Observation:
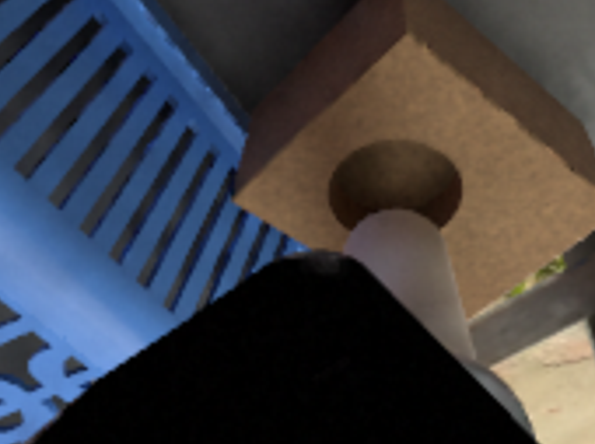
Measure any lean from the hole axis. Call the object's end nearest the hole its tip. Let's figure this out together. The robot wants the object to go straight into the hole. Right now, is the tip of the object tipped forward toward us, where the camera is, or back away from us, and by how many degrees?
Back away from us, 24 degrees.
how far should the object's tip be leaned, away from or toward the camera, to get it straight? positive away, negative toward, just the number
-24°
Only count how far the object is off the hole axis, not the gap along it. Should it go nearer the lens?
Yes
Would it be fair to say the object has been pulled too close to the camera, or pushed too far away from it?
pushed
